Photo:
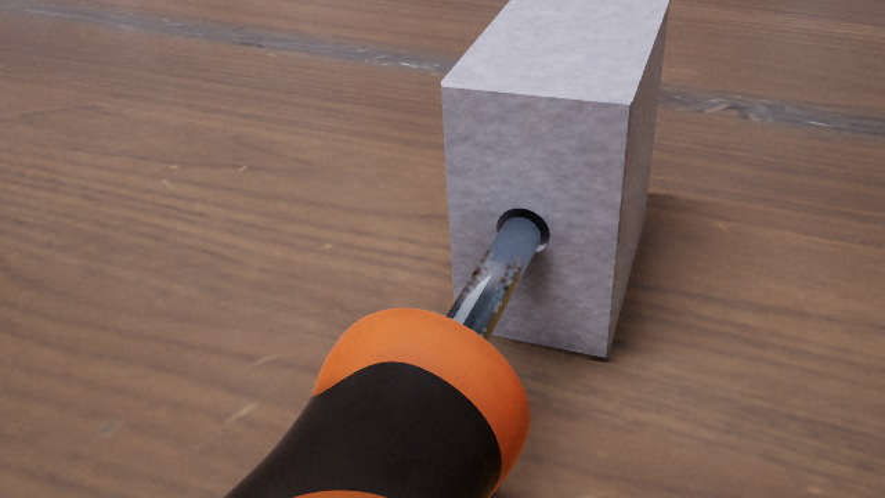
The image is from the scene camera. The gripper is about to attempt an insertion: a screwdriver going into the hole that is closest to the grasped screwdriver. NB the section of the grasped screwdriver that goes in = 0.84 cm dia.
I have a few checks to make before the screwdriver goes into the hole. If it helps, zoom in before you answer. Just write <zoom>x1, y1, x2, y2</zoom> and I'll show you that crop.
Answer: <zoom>430, 170, 600, 340</zoom>
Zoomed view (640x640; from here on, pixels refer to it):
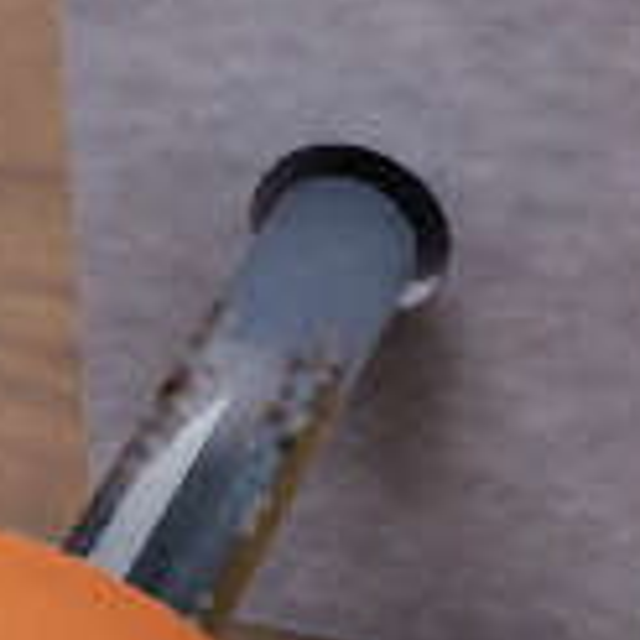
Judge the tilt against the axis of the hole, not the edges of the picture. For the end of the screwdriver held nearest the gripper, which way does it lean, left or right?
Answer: left
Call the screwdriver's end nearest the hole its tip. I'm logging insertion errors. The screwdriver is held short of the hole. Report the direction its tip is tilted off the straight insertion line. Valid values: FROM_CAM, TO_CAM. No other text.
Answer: FROM_CAM
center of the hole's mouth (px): (349, 230)
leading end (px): (343, 241)
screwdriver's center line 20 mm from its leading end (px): (228, 441)
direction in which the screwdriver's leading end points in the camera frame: [0.36, -0.51, 0.78]
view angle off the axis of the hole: 37°
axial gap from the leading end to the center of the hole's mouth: 2 mm
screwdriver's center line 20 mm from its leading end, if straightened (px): (236, 464)
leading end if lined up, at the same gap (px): (341, 247)
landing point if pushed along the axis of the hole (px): (351, 224)
